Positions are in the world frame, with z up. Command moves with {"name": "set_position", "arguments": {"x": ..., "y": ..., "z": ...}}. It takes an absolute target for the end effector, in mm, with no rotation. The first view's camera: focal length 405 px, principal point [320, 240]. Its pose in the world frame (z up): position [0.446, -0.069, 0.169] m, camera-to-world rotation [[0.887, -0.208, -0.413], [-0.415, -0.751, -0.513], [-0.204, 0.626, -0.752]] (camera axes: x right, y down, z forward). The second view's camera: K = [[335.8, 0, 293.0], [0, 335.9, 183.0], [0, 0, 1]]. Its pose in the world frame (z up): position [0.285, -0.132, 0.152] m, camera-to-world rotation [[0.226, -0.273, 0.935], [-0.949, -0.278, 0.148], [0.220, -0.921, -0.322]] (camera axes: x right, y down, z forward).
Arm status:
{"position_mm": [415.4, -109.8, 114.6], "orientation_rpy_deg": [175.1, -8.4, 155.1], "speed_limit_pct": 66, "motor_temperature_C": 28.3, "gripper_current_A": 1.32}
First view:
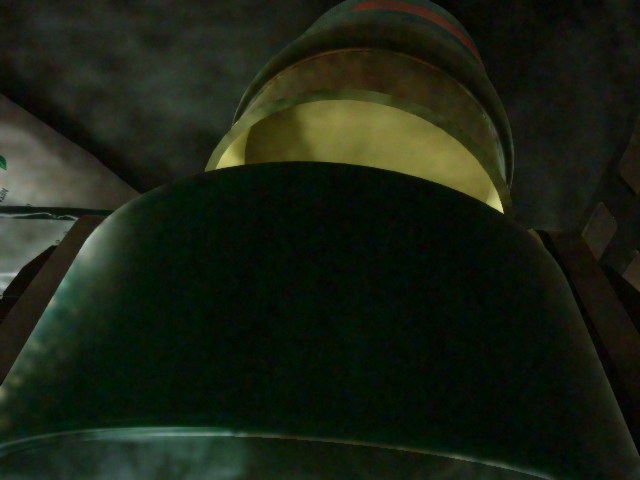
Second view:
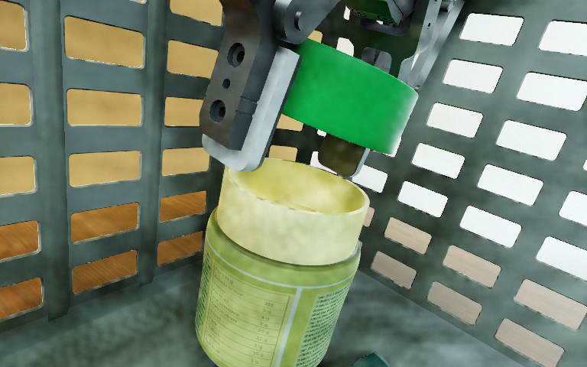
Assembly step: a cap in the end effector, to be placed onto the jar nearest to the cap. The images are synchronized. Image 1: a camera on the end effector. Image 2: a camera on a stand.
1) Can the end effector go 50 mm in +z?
{"name": "set_position", "arguments": {"x": 415.4, "y": -109.8, "z": 164.6}}

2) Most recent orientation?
[175.1, -8.4, 155.1]
